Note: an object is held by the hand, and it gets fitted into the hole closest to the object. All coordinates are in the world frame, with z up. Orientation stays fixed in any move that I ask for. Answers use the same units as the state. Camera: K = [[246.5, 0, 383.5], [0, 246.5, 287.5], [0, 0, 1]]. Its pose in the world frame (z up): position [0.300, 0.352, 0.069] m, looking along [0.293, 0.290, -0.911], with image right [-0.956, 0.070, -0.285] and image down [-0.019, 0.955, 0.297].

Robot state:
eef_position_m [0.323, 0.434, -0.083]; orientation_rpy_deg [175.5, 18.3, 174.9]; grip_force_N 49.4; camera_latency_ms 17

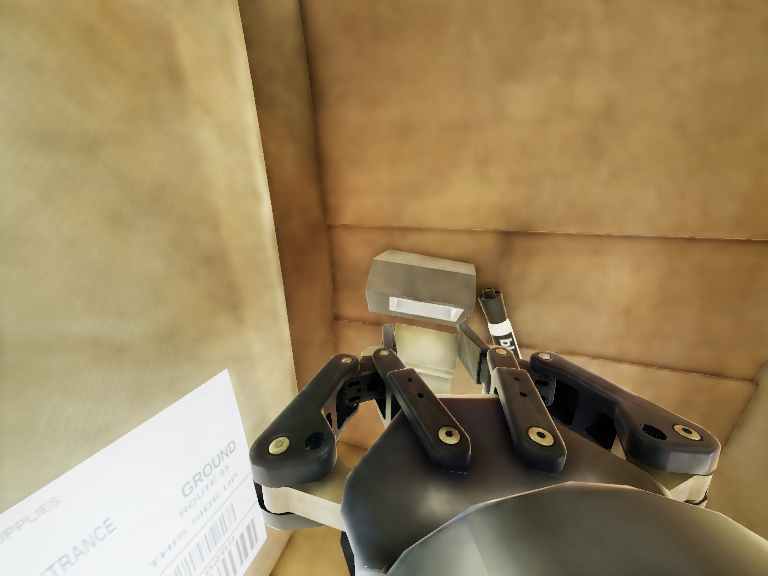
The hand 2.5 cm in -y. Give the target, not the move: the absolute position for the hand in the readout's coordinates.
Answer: [0.323, 0.409, -0.083]
